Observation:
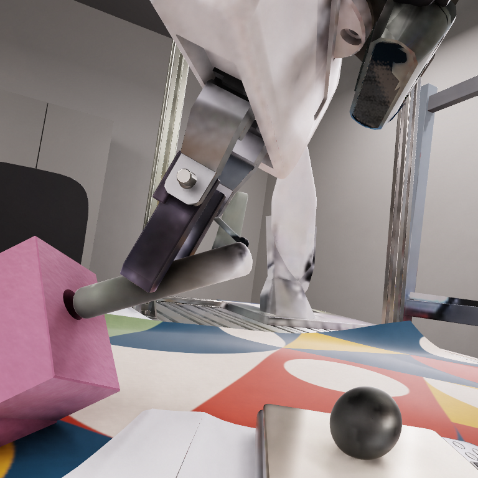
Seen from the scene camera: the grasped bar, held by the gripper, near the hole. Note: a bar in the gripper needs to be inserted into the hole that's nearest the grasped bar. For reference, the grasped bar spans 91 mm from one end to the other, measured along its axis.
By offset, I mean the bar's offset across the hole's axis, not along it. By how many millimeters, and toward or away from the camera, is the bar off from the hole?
3 mm toward the camera.
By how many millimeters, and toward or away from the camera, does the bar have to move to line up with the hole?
3 mm away from the camera.
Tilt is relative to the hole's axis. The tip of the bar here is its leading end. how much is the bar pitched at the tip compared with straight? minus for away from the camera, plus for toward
-7.2°
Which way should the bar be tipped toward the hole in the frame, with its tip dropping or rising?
dropping
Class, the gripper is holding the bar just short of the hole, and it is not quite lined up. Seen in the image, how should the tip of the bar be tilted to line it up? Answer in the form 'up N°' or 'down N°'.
down 9.2°
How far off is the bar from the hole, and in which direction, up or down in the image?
1 mm down
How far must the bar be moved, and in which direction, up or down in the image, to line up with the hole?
1 mm up
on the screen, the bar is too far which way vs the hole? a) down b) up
a
